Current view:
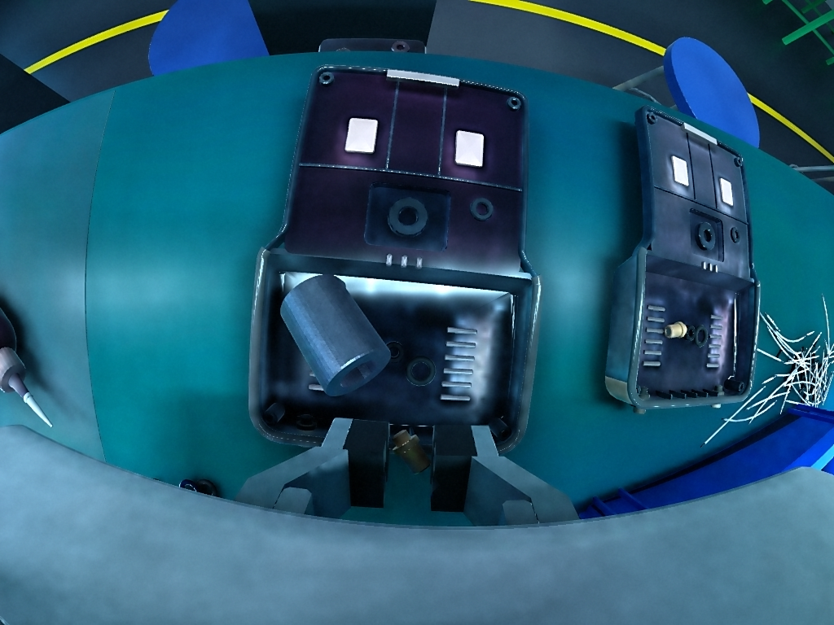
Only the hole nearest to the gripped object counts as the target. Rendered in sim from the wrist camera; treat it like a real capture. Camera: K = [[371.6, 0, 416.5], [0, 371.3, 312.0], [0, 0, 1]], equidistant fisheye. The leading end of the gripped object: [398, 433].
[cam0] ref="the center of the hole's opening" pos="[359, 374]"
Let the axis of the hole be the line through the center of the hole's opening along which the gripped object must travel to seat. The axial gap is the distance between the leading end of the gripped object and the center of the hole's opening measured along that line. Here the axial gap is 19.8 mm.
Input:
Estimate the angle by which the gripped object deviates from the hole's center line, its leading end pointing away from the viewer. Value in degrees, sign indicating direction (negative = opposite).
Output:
-13.5
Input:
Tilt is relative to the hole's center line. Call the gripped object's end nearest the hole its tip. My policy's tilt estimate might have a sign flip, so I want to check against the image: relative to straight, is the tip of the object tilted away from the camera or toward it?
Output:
The tip is tilted toward the camera.
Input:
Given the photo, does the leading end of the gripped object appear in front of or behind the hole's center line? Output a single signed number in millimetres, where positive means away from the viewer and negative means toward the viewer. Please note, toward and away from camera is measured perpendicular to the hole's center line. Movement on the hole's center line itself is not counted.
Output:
2
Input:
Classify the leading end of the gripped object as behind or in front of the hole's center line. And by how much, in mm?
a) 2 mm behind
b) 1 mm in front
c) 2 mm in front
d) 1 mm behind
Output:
a
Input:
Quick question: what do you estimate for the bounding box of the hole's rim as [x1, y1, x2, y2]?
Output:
[340, 360, 377, 387]
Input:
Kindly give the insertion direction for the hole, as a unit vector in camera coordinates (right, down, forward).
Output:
[-0.57, -0.73, 0.37]
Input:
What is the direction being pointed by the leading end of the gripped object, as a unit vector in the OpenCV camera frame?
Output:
[-0.55, -0.82, 0.15]
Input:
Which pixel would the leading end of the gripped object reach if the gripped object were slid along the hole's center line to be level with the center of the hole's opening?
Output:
[359, 376]
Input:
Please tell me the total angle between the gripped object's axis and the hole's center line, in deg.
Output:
13.5 deg
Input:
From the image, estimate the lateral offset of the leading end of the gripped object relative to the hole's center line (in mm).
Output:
2 mm
